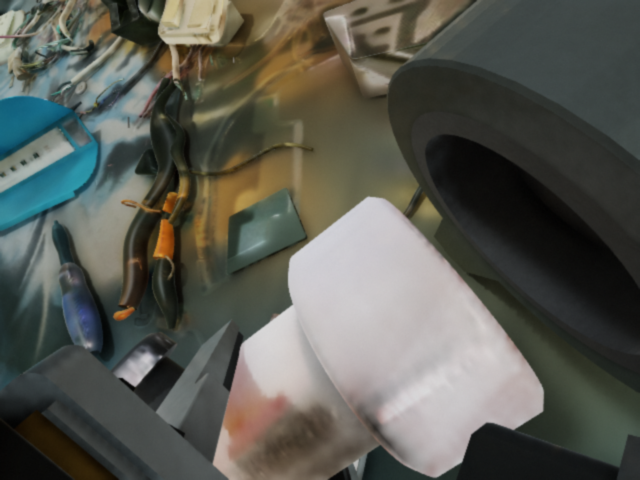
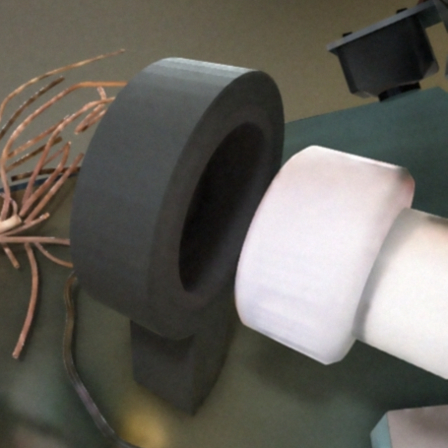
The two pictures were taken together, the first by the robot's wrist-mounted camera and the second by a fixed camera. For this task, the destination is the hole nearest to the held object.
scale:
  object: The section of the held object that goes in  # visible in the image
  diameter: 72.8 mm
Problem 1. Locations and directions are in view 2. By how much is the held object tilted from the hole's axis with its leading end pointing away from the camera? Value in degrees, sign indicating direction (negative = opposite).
0.8
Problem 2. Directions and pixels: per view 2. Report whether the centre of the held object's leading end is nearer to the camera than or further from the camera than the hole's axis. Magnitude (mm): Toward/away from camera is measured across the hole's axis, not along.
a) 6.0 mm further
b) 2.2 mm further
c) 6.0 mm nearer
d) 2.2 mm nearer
b
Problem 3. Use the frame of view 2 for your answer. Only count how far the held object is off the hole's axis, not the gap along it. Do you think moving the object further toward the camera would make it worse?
No
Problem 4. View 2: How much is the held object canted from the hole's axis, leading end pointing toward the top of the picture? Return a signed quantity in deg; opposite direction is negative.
1.1
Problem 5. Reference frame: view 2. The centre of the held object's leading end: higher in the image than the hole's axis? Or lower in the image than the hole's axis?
lower
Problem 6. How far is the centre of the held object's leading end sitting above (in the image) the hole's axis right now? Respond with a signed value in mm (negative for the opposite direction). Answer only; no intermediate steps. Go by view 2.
-2.5
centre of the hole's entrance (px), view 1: (512, 240)
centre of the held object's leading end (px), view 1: (450, 286)
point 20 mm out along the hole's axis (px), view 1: (454, 283)
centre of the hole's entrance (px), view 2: (226, 211)
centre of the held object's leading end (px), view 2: (277, 235)
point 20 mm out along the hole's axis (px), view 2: (275, 227)
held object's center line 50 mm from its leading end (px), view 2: (425, 289)
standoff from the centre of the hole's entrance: 21.1 mm
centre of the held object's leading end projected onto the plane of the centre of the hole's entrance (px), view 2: (226, 218)
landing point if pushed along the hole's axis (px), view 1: (509, 242)
